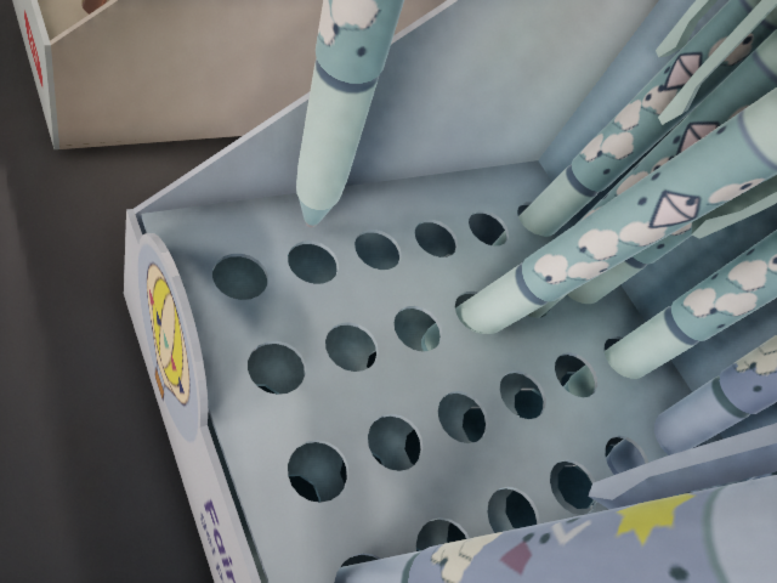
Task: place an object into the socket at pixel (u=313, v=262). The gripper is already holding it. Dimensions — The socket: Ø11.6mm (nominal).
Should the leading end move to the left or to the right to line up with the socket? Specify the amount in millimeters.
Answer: 3.7 mm right
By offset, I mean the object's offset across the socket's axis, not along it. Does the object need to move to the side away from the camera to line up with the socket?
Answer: No
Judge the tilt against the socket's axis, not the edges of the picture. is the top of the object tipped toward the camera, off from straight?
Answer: yes
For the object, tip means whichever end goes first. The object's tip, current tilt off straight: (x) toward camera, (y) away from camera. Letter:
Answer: y
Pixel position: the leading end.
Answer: (311, 223)
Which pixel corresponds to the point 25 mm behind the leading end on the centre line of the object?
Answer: (326, 159)
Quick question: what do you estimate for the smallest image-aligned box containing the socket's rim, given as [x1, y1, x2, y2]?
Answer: [287, 241, 338, 284]
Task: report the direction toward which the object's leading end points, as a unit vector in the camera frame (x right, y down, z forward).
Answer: [-0.22, 0.41, 0.89]
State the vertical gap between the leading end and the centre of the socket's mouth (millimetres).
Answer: 3.5
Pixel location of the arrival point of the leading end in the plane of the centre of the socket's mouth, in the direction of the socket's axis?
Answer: (307, 232)
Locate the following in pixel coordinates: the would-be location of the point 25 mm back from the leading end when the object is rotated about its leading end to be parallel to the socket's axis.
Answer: (340, 144)
